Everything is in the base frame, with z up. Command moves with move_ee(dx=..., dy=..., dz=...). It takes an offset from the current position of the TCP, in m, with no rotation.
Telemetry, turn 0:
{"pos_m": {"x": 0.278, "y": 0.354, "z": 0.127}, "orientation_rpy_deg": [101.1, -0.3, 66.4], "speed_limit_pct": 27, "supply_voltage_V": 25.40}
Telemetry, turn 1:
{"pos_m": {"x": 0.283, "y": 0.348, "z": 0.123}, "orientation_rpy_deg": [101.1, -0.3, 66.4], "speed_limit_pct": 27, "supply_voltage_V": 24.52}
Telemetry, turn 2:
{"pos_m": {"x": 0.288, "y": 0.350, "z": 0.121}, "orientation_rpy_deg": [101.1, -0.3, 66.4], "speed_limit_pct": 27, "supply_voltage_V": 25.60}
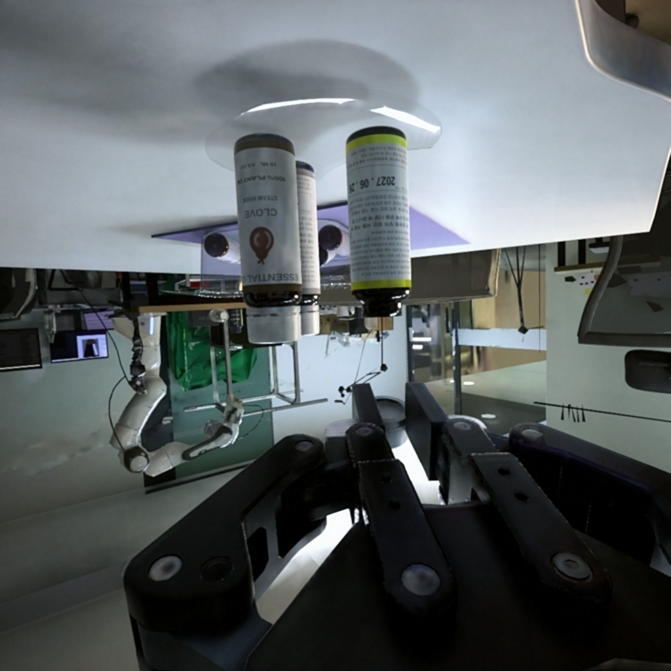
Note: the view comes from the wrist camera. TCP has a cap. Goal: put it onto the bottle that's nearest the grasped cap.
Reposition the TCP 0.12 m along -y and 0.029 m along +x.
move_ee(dx=0.029, dy=-0.120, dz=0.000)
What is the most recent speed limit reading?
27%
